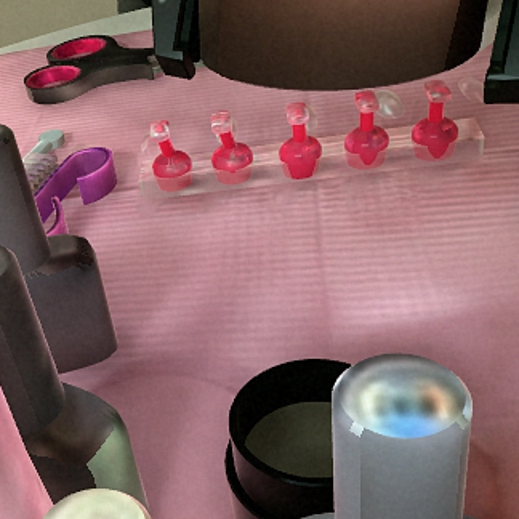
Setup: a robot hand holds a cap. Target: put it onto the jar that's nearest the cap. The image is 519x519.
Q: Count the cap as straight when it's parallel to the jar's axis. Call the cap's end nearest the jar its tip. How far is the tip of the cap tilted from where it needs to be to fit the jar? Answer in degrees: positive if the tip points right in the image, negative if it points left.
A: -5.2°
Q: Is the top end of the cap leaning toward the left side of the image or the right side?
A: Right side
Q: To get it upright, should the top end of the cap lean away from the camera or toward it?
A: toward
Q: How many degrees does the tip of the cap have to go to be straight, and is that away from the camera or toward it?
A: 5.2°, away from the camera
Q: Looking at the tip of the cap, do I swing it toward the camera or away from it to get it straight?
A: Away
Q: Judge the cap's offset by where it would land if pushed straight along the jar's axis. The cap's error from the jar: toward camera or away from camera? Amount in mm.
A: Away from camera, 2.4 mm.
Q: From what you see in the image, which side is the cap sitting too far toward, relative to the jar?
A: The right
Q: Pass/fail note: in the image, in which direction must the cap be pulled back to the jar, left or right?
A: Left
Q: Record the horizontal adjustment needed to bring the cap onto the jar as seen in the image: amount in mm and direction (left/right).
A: 6.7 mm left
